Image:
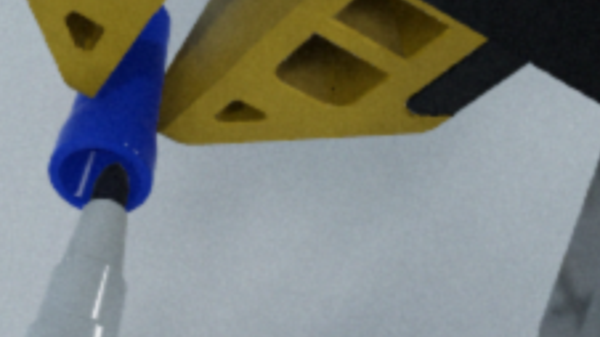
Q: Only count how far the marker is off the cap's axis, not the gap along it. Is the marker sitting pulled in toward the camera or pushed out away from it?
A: Pulled in toward the camera, 3.7 mm.
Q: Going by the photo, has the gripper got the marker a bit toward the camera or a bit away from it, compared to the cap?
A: A bit toward the camera, 3.7 mm.
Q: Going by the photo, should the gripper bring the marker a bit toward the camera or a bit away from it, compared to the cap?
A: A bit away from the camera, 3.7 mm.
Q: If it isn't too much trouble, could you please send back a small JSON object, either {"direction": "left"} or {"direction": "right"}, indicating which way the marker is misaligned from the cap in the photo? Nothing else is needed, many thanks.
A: {"direction": "right"}
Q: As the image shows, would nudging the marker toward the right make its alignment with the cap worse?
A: Yes
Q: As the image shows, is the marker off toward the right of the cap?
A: Yes
